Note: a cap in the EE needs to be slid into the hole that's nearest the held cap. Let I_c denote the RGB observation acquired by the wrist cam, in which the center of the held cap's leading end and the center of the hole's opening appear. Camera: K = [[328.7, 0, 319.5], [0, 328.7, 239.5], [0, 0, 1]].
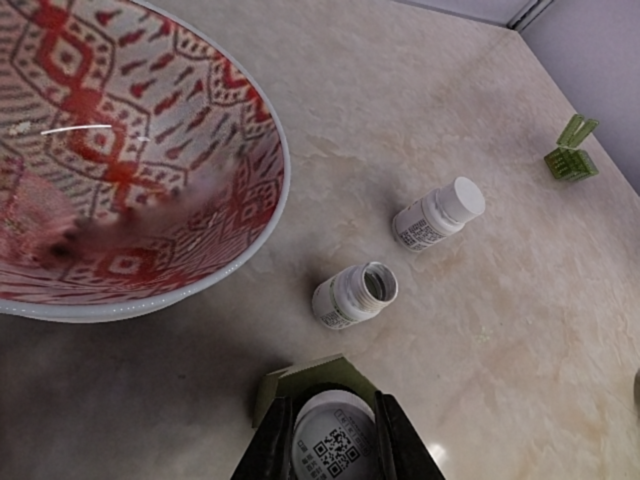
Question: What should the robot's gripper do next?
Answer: Tilt the cap's back end 4.7° up in the image, pivoting on its leading end. Shift the cap 2 mm left. Then slide it straight in.
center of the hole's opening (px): (329, 431)
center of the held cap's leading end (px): (336, 435)
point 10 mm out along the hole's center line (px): (328, 441)
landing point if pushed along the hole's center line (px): (336, 432)
